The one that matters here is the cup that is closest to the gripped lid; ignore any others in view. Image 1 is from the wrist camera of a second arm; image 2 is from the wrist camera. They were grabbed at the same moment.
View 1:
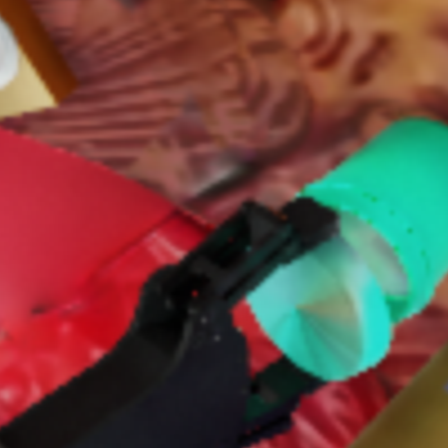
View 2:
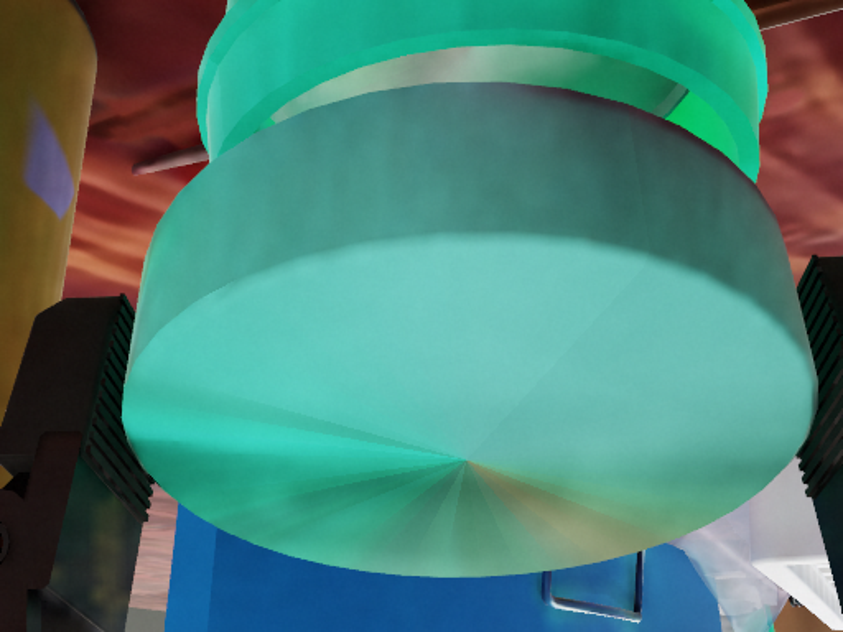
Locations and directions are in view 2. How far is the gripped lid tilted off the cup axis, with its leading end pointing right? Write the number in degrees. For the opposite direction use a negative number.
0
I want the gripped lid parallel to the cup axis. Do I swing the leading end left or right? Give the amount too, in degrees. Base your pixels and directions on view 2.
0 degrees
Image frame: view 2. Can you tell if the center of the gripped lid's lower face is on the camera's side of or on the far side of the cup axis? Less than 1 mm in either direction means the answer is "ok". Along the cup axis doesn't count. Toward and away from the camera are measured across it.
ok
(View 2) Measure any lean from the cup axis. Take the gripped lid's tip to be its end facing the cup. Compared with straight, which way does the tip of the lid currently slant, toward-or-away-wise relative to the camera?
Away from the camera
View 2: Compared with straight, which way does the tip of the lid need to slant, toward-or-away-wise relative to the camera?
Toward the camera
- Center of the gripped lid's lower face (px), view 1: x=326, y=289
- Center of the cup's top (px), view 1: x=345, y=264
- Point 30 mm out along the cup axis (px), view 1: x=302, y=306
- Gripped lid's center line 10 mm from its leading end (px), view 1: x=307, y=300
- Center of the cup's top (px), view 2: x=481, y=210
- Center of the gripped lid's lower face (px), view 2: x=461, y=329
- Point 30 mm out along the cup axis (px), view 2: x=493, y=474
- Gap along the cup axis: 14.2 mm
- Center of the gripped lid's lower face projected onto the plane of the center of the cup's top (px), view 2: x=457, y=212
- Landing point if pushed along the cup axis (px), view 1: x=346, y=269
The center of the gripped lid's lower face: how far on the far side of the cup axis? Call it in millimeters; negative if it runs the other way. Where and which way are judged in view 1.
2.1
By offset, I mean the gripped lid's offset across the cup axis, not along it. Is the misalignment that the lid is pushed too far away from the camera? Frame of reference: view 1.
Yes
